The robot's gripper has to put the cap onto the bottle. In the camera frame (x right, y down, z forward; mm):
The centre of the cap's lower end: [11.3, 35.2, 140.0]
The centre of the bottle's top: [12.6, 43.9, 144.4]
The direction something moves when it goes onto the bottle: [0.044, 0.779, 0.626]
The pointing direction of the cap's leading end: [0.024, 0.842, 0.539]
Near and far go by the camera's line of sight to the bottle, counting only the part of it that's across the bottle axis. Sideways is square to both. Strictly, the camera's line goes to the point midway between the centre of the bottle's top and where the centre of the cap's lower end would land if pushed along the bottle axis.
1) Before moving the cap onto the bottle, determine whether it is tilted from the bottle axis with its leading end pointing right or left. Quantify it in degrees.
left, 1 degree

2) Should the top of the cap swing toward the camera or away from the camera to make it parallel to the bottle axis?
toward

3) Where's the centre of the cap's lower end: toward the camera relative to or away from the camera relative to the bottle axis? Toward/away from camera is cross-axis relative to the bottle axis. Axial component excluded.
away

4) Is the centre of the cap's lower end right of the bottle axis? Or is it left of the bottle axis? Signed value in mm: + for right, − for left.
-1.0
